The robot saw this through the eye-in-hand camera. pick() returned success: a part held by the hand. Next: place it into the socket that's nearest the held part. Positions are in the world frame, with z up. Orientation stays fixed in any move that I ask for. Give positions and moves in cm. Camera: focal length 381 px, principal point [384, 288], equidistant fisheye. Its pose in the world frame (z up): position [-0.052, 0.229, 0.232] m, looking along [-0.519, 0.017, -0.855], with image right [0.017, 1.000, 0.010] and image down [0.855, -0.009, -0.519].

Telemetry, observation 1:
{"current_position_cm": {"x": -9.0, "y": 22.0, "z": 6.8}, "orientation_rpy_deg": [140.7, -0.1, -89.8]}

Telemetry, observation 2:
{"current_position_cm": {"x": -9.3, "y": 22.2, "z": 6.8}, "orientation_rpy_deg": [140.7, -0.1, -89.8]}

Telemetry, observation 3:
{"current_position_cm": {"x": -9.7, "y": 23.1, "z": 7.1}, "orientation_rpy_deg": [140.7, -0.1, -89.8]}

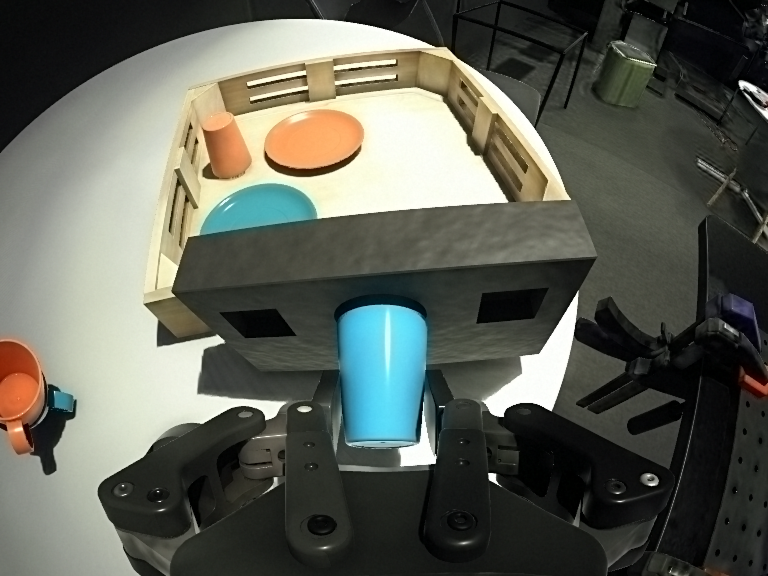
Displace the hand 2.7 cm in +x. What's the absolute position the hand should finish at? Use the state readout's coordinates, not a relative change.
{"x": -7.0, "y": 23.1, "z": 7.1}
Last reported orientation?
[140.7, -0.1, -89.8]
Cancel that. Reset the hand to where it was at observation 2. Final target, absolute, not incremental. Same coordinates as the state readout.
{"x": -9.3, "y": 22.2, "z": 6.8}
